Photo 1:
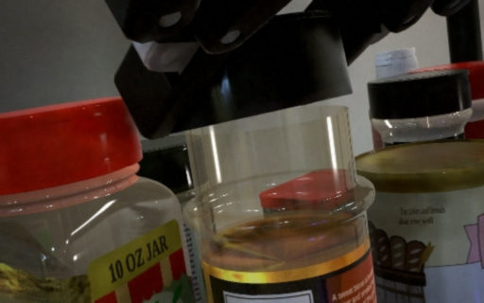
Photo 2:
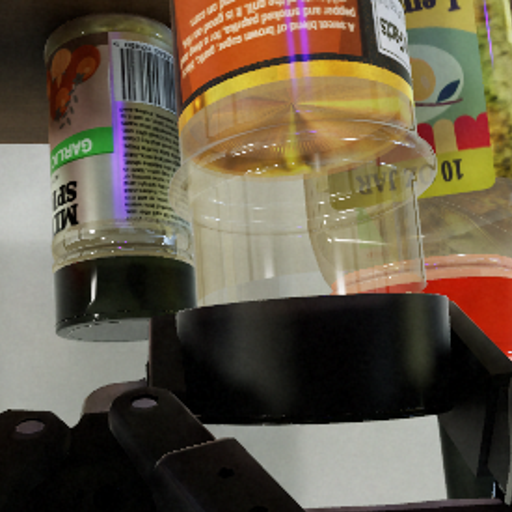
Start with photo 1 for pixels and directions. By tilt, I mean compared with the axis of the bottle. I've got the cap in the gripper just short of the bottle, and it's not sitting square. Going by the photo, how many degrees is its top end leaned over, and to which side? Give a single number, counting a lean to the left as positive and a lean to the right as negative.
4°
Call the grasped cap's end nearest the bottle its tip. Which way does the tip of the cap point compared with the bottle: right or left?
Right
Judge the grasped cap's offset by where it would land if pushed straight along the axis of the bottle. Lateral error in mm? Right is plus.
-3 mm
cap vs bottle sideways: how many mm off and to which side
3 mm, left
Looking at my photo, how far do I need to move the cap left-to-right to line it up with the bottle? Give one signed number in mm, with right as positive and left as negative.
+3 mm
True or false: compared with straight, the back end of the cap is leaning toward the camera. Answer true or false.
false
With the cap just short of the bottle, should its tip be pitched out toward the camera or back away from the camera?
Back away from the camera
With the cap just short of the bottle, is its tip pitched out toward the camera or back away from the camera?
Out toward the camera
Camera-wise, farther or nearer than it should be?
Farther
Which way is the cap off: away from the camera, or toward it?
away
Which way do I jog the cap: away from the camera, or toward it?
toward
